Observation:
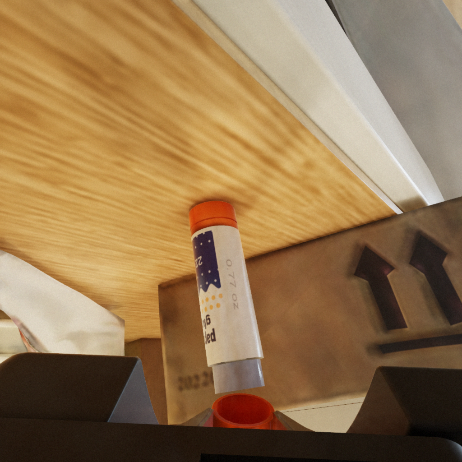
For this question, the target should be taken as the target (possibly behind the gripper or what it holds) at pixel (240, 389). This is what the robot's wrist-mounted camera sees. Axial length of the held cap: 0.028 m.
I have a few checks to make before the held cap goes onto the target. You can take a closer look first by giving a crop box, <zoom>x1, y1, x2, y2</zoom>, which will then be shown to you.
<zoom>180, 350, 290, 460</zoom>
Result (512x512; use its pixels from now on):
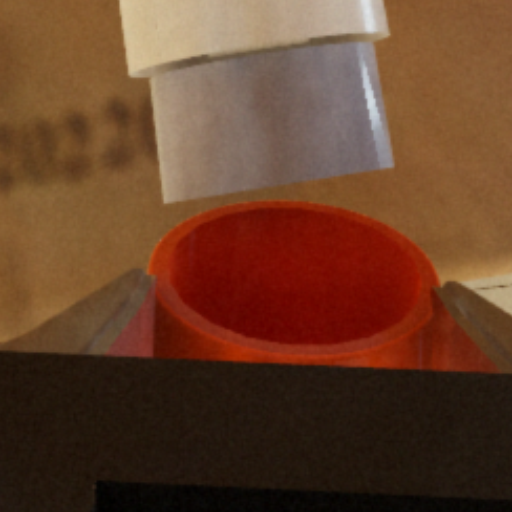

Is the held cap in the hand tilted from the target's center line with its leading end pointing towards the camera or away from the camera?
Towards

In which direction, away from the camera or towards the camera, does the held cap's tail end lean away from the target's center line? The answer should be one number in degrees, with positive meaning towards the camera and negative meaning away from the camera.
-27

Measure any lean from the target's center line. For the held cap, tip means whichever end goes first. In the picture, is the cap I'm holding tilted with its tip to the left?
No

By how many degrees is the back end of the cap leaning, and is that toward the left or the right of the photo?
11°, toward the left.
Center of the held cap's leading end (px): [294, 271]
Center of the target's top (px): [279, 185]
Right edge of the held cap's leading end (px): [439, 274]
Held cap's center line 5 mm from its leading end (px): [291, 324]
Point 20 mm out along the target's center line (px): [314, 431]
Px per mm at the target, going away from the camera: 0.0
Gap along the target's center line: 7.3 mm
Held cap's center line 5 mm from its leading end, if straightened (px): [303, 332]
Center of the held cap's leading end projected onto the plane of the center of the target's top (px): [282, 184]
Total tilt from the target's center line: 29 degrees
